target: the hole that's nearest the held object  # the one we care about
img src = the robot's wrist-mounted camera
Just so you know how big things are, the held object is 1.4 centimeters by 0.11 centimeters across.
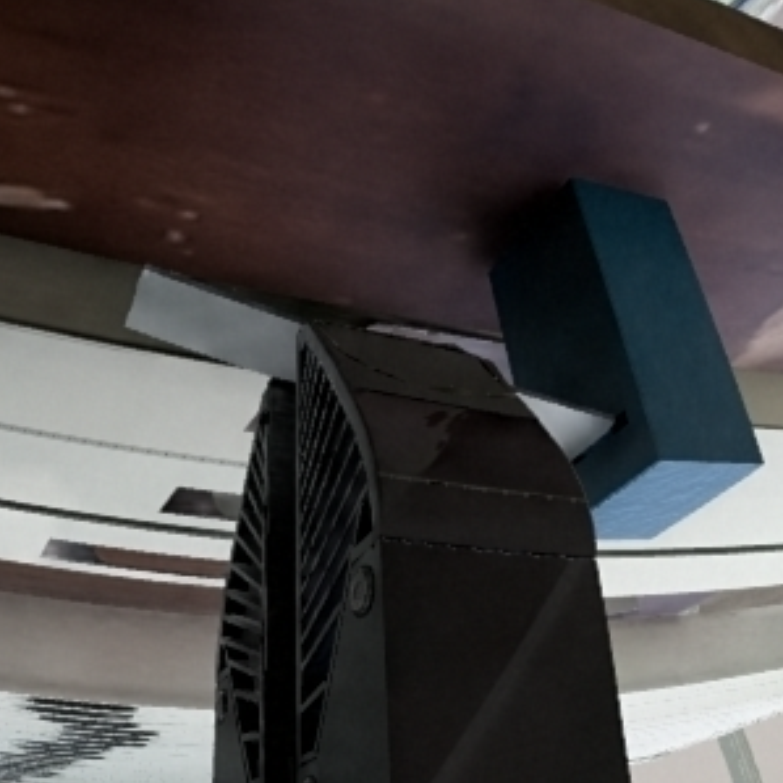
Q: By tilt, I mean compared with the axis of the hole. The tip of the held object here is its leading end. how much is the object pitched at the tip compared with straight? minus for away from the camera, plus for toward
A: +9°

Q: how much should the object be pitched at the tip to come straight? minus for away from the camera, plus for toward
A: -9°

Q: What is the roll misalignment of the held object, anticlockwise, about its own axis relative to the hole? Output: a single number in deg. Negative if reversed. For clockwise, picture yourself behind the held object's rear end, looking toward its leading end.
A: 1

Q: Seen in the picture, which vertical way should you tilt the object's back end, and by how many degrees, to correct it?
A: Down, 10°

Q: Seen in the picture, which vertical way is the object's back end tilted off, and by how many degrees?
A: Up, 10°

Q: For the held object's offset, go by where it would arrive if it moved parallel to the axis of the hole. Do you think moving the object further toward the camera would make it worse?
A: Yes

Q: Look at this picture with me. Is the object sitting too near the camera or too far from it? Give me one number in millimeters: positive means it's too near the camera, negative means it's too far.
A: +2 mm
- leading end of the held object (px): [592, 441]
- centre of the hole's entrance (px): [598, 439]
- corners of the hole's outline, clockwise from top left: [569, 453], [624, 409], [628, 423], [573, 466]
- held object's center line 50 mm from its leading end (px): [300, 353]
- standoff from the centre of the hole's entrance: 2 mm
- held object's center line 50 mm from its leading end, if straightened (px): [303, 411]
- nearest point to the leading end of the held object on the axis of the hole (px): [586, 438]
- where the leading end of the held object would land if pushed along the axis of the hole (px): [604, 442]
